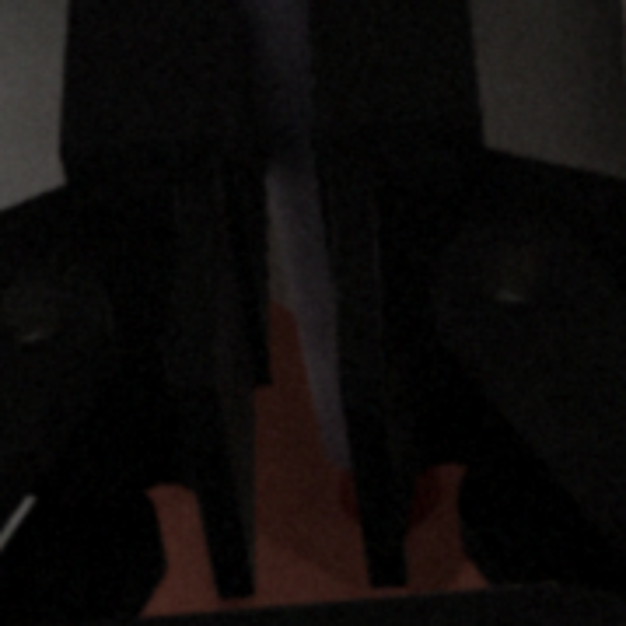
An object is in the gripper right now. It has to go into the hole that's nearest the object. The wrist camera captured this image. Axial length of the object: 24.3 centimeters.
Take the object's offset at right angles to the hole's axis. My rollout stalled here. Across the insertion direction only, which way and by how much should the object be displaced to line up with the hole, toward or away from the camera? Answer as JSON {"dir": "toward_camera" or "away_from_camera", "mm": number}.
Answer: {"dir": "toward_camera", "mm": 1.9}
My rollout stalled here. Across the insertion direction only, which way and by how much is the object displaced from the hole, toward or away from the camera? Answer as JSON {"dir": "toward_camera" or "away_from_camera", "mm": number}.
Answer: {"dir": "away_from_camera", "mm": 1.9}
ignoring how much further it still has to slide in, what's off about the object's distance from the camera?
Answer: it's too far
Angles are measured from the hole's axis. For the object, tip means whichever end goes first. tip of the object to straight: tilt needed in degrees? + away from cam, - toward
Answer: +4°
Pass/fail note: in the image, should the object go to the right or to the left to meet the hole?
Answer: To the right
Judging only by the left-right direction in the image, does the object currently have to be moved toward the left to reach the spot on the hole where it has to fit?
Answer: No
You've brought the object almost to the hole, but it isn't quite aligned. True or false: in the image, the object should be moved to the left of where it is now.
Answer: False
